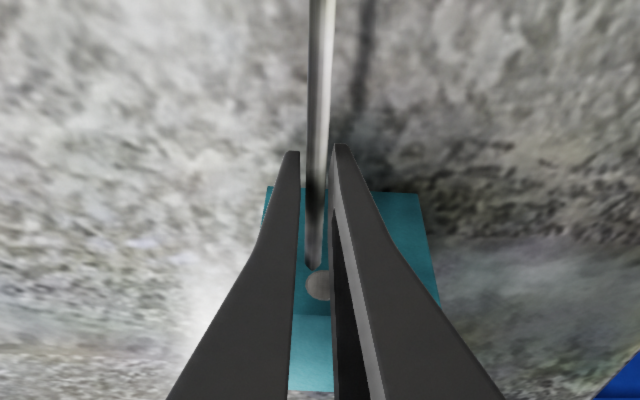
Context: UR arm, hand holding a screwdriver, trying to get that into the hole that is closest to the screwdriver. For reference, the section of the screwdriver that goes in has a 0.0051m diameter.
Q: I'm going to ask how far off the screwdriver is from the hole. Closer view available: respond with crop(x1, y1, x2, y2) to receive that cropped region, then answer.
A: crop(260, 190, 390, 320)
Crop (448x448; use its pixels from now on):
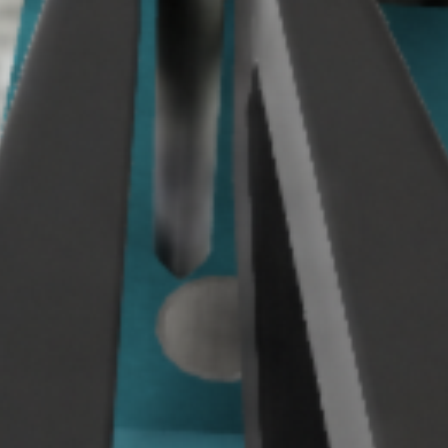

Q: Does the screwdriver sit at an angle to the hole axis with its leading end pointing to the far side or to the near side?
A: far side

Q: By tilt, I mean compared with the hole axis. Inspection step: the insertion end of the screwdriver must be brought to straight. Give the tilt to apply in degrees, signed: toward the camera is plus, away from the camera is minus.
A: 7°

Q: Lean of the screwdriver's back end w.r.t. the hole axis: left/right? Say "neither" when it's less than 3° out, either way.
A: neither

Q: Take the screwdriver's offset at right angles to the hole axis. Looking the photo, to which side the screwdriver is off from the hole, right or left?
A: Left

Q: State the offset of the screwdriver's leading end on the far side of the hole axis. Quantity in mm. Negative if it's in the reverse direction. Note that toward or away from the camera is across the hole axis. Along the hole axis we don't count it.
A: 1.4

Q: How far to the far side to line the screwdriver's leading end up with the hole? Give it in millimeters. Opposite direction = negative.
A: -1.4

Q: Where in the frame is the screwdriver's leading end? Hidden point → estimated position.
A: [180, 275]

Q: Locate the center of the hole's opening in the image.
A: [221, 327]

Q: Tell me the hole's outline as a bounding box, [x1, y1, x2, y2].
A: [164, 281, 278, 374]

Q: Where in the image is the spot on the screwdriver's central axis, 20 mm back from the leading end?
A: [185, 141]

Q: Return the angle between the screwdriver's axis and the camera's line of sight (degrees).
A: 32

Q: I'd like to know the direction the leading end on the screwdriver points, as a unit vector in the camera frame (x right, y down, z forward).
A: [-0.03, 0.66, 0.75]

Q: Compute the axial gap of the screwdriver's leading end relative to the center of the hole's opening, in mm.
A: 5.2

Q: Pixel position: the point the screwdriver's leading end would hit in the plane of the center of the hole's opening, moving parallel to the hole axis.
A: [178, 311]

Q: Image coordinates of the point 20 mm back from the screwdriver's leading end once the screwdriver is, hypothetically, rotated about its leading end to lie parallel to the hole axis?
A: [189, 117]

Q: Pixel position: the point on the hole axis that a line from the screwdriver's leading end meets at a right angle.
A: [224, 291]
